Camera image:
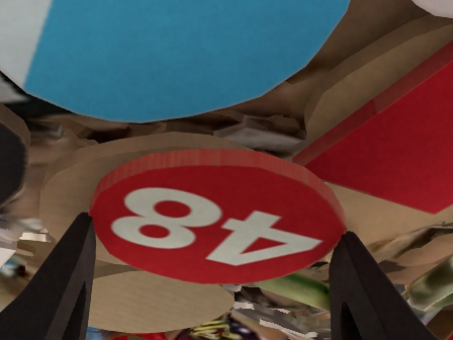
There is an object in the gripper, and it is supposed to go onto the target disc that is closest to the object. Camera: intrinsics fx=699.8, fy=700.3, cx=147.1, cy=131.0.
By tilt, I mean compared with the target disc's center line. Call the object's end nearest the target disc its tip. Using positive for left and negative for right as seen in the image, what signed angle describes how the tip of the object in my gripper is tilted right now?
-6°
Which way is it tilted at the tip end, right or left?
right
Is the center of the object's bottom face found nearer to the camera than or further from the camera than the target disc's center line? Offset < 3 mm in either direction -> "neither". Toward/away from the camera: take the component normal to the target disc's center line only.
Nearer
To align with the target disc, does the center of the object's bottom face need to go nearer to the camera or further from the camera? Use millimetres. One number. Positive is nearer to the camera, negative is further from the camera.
-8.7
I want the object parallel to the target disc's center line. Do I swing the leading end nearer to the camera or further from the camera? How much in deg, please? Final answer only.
Nearer, 1°
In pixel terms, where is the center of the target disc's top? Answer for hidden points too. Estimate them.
[160, 216]
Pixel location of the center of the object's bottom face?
[215, 218]
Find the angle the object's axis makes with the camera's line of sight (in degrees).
62°
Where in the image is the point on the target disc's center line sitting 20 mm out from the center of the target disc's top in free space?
[163, 296]
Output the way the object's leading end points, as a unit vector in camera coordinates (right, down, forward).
[0.08, -0.81, 0.58]
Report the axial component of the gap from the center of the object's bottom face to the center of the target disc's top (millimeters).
5.9 mm
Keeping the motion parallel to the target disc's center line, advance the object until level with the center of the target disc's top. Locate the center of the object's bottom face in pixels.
[213, 195]
